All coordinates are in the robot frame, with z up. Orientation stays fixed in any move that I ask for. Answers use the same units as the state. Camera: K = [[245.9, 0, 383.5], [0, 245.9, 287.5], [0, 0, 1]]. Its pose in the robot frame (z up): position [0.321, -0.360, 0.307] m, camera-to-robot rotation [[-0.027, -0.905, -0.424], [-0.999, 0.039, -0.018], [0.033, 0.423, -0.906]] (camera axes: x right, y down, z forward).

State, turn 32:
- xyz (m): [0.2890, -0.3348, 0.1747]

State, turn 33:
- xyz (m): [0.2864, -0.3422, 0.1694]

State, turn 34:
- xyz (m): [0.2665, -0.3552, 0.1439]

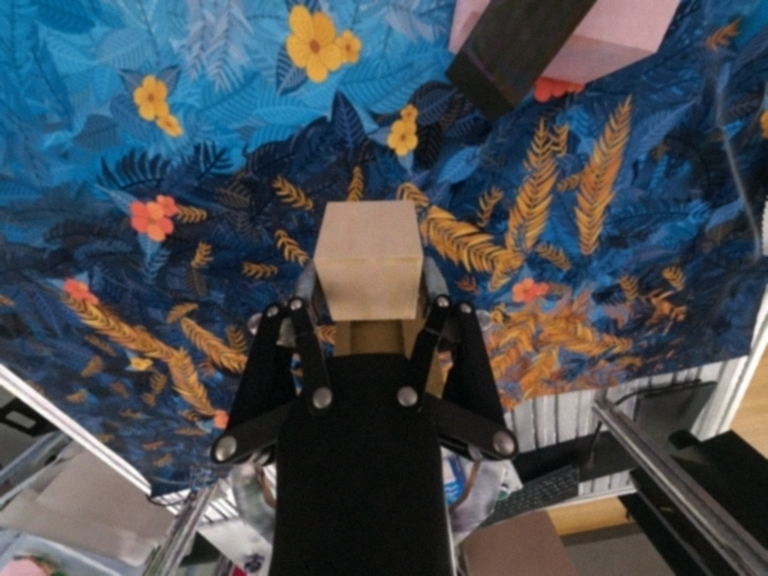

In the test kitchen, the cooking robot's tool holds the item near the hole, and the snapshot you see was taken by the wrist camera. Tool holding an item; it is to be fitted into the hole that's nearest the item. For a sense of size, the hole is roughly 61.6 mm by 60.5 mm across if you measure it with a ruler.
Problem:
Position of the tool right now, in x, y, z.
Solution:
[0.2665, -0.3552, 0.1439]

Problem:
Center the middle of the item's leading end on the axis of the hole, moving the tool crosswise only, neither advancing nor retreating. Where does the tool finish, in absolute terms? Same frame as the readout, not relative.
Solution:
[0.2689, -0.3543, 0.1385]

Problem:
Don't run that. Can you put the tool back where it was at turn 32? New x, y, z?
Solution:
[0.2890, -0.3348, 0.1747]

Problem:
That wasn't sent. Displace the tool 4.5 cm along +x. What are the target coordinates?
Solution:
[0.3115, -0.3552, 0.1439]
